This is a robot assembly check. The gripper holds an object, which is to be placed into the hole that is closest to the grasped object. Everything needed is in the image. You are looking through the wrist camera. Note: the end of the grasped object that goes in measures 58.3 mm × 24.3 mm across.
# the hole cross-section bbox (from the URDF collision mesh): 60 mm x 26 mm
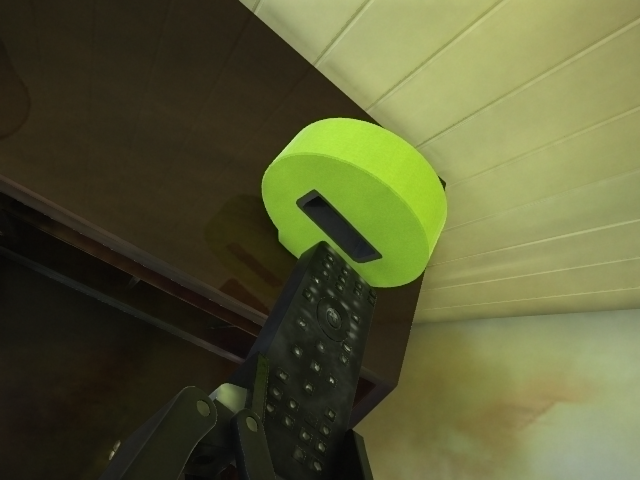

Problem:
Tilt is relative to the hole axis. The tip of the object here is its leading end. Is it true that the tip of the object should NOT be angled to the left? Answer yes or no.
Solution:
yes

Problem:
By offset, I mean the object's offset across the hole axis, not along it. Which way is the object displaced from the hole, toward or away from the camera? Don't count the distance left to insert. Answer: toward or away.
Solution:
away

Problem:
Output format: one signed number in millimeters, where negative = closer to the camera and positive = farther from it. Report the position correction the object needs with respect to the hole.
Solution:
-6.0

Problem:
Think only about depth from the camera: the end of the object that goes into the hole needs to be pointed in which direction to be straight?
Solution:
Toward the camera

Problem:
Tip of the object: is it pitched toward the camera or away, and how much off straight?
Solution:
Away, 20°

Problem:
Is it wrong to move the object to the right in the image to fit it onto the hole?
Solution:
Yes

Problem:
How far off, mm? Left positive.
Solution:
-17.1 mm
